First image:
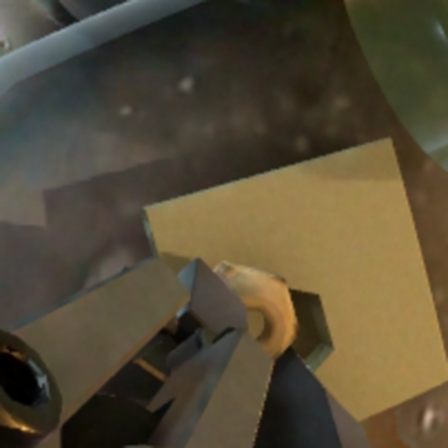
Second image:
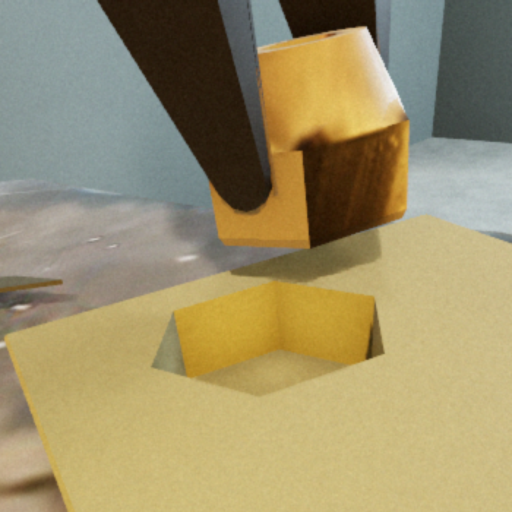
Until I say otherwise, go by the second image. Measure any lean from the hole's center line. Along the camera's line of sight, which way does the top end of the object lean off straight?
Away from the camera

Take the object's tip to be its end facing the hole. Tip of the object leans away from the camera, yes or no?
No

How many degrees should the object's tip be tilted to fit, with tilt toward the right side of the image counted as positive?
-3.0°

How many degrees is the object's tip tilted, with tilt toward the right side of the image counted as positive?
3.0°

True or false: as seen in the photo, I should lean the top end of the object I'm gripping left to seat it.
False

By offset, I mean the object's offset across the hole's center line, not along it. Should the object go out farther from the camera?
No

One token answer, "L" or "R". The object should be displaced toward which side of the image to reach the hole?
L
